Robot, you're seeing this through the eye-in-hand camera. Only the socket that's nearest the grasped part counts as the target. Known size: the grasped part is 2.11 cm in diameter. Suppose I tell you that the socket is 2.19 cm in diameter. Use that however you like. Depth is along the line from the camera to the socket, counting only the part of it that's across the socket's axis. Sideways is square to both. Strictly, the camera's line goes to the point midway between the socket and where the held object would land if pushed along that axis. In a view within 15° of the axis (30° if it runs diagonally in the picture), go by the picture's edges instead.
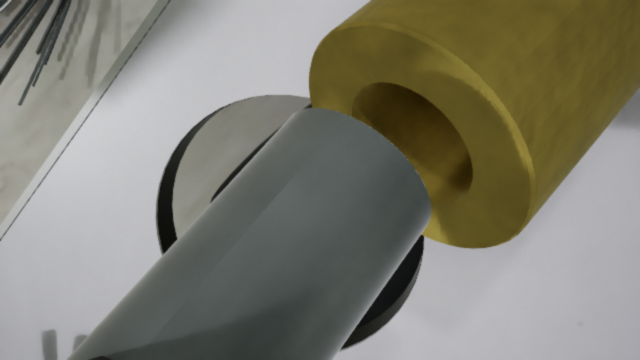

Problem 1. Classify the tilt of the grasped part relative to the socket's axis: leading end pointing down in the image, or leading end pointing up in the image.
Up
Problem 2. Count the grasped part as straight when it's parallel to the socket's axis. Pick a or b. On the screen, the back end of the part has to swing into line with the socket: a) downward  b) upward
b
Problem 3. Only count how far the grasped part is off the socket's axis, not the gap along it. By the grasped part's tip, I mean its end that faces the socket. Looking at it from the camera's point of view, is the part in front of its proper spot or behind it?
front
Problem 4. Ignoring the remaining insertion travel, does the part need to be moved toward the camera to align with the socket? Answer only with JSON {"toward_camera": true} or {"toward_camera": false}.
{"toward_camera": false}
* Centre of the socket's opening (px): [409, 145]
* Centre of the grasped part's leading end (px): [356, 173]
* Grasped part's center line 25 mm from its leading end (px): [226, 333]
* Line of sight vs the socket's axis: 55 degrees
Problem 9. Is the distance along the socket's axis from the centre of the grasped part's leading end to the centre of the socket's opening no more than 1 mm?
No
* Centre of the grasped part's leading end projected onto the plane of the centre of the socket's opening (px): [436, 98]
